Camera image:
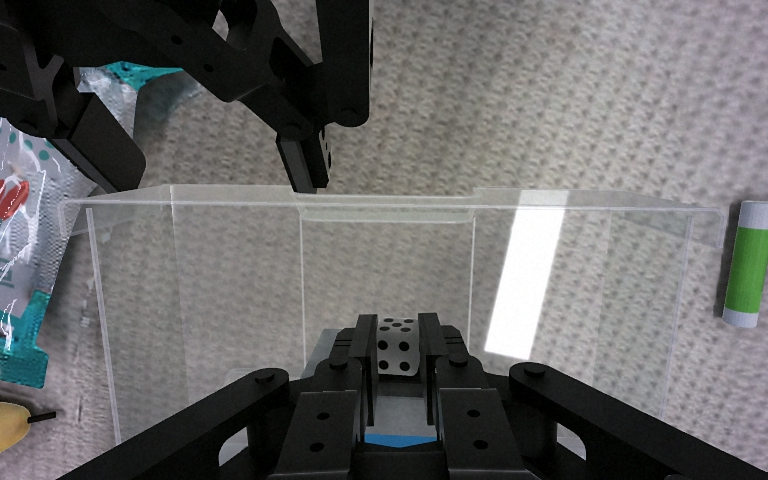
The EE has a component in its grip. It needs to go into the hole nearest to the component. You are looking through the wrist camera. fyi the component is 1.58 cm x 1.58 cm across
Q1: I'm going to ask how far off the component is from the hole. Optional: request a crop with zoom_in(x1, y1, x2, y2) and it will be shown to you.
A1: zoom_in(330, 310, 450, 430)
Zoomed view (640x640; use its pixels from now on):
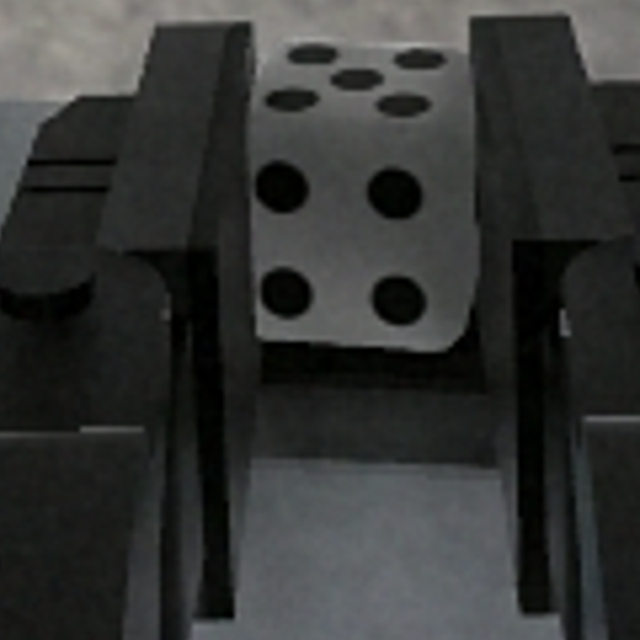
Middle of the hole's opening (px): [387, 301]
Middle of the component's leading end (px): [364, 296]
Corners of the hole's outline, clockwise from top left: [254, 230], [523, 241], [539, 382], [234, 369]
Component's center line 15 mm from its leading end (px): [357, 90]
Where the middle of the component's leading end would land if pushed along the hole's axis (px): [362, 355]

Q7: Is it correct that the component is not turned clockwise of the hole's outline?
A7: No

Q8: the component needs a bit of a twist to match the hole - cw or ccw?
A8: ccw

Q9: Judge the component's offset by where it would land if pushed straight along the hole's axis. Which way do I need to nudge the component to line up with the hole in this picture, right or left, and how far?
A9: Right, 2 mm

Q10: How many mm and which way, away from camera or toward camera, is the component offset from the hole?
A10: 8 mm toward the camera.

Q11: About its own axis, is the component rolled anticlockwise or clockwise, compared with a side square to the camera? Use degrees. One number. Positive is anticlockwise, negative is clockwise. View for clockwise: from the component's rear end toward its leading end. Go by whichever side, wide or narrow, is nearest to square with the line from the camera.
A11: -11

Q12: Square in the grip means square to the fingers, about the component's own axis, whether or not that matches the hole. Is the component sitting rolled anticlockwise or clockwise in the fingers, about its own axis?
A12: Clockwise
